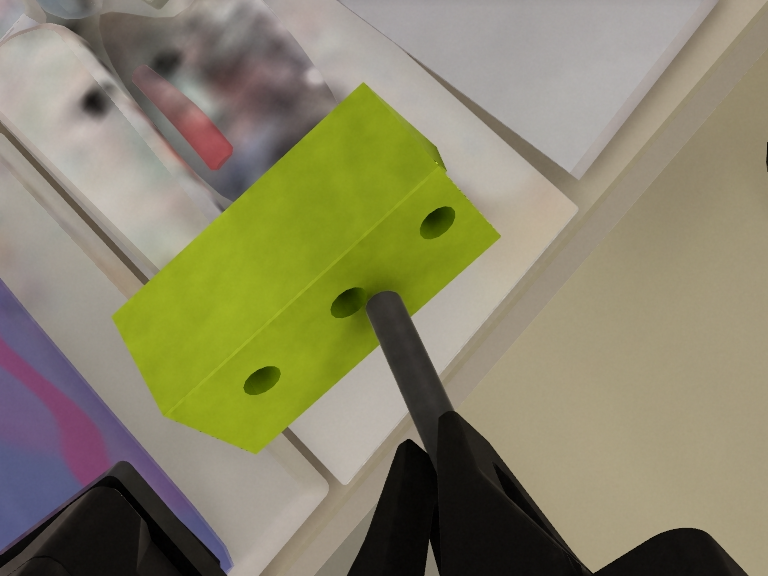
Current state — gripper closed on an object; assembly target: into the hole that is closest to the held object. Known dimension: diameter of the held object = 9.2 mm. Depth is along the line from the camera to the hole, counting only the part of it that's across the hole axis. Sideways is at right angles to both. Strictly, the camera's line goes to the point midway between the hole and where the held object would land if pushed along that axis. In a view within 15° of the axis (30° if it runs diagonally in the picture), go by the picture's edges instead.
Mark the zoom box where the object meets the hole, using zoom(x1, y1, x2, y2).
zoom(290, 220, 480, 410)
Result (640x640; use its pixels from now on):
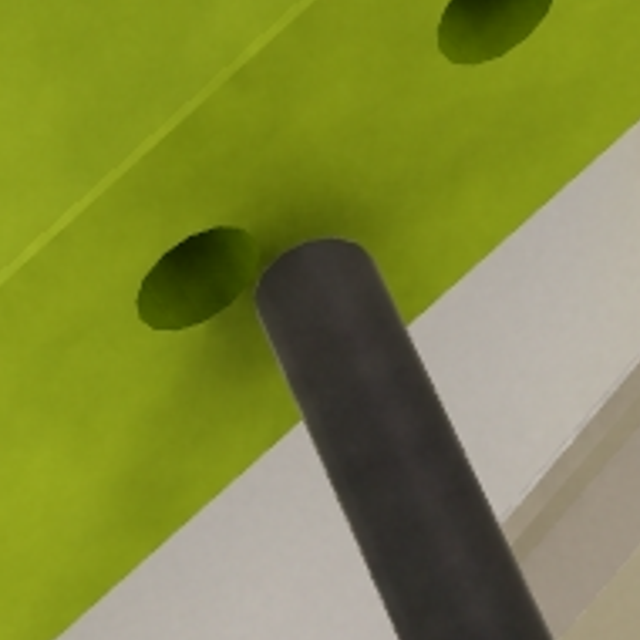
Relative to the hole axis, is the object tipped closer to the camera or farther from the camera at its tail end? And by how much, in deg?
6.2° closer
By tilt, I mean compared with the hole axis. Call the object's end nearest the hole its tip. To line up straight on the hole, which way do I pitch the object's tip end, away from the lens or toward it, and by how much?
Toward the lens, 6.2°
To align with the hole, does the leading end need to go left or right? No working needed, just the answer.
left
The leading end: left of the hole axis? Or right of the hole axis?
right
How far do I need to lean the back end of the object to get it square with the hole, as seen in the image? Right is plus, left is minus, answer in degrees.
9.7°
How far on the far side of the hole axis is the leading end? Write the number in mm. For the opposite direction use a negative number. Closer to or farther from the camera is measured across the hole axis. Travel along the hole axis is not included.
4.1
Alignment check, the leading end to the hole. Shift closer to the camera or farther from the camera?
closer
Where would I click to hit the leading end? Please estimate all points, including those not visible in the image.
(311, 277)
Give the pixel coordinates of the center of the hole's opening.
(198, 279)
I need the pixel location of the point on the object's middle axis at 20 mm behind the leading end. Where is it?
(406, 486)
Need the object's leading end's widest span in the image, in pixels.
129
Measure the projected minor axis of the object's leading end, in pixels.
81
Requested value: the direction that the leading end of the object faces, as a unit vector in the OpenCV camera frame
[-0.32, -0.69, 0.65]
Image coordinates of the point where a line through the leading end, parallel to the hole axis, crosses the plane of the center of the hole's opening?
(291, 251)
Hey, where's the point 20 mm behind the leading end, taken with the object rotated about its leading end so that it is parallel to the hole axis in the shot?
(458, 474)
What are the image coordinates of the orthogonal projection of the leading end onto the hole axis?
(217, 306)
